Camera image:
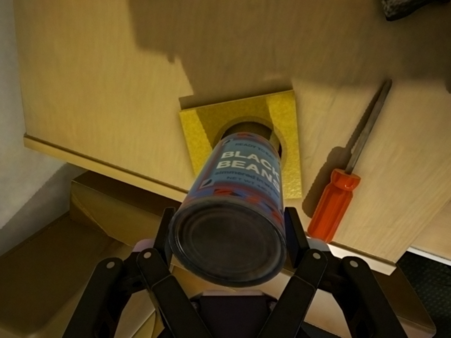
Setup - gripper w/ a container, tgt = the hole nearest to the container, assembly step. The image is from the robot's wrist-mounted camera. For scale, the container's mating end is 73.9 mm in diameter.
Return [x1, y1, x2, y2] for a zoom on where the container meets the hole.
[150, 80, 360, 290]
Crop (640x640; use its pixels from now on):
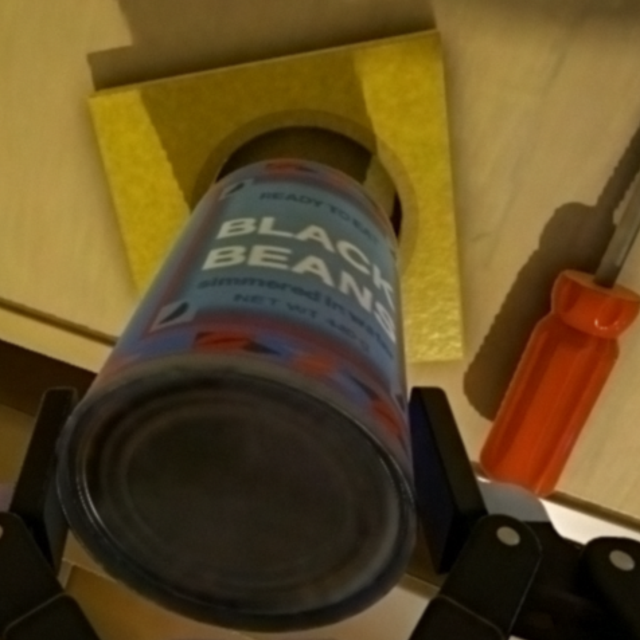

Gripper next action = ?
Swing the container's tail end 2 deg left and 5 deg towards the camera, pivoting on its leading end. Shift the container 4.3 mm towards the camera. Then slide it straight in.
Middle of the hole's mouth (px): (300, 224)
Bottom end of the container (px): (289, 259)
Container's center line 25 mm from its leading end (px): (280, 296)
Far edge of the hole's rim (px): (273, 308)
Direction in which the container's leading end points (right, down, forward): [0.19, -0.47, 0.86]
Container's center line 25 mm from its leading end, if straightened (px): (279, 289)
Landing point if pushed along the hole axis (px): (297, 234)
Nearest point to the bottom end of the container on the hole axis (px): (293, 249)
